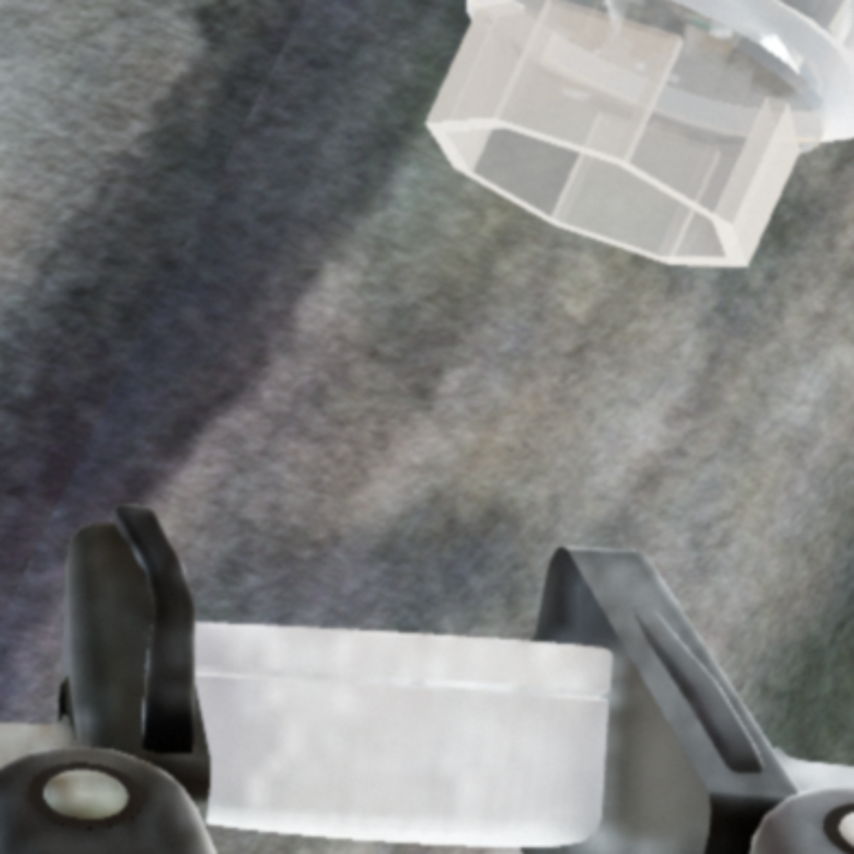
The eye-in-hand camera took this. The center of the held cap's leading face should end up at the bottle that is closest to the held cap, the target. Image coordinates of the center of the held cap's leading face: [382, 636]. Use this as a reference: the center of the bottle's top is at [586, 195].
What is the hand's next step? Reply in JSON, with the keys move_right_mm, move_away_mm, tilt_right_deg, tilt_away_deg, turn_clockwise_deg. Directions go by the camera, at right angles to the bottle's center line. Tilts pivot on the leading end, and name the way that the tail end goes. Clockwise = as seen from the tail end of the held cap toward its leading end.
{"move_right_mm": 0.3, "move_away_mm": 7.5, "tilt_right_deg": -21, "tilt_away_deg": -2, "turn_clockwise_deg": 0}
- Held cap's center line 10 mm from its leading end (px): [373, 793]
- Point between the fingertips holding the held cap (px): [339, 664]
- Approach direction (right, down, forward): [0.41, -0.91, 0.01]
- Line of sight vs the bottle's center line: 76.0°
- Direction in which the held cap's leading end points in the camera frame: [0.06, -1.00, 0.02]
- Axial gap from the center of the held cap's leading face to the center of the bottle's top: 32.9 mm
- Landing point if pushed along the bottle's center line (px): [594, 167]
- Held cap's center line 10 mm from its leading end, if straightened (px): [317, 779]
